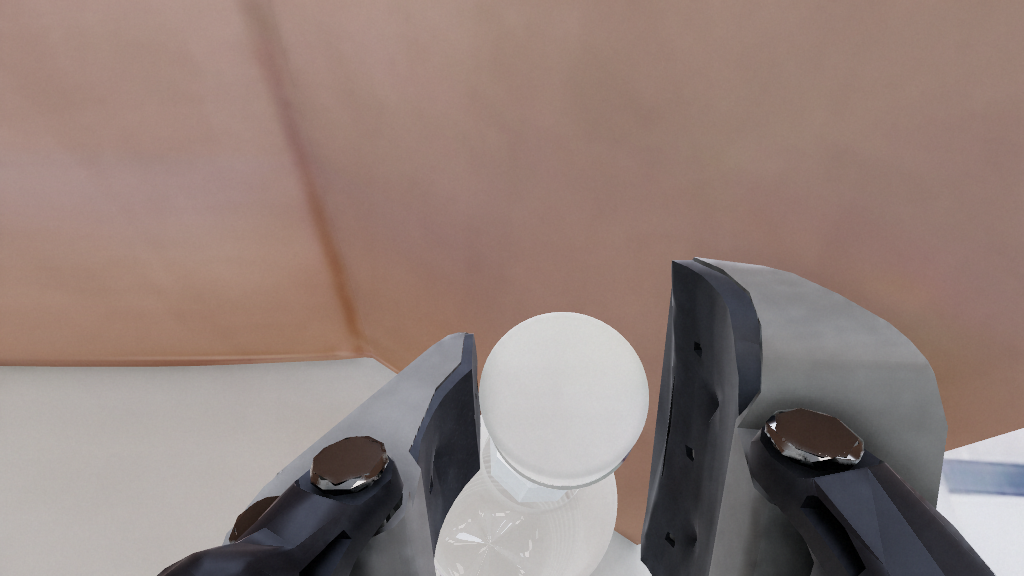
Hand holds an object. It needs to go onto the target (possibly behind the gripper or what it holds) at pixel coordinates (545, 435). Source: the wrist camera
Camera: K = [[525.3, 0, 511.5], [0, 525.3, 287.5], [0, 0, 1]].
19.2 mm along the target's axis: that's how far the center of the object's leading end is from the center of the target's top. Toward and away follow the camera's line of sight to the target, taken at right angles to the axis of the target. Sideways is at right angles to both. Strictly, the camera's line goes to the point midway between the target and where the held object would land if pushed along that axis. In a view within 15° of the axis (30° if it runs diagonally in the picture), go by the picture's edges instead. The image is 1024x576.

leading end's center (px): [562, 409]
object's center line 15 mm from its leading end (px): [561, 394]
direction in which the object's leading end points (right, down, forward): [0.09, 0.41, 0.91]
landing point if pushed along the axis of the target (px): [546, 436]
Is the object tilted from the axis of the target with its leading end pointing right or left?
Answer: right
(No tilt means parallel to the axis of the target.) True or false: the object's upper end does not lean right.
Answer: true
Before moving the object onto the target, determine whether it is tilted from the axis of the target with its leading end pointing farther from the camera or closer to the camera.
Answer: farther
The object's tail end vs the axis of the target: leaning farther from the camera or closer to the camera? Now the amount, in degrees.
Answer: 13° closer
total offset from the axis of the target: 0 mm
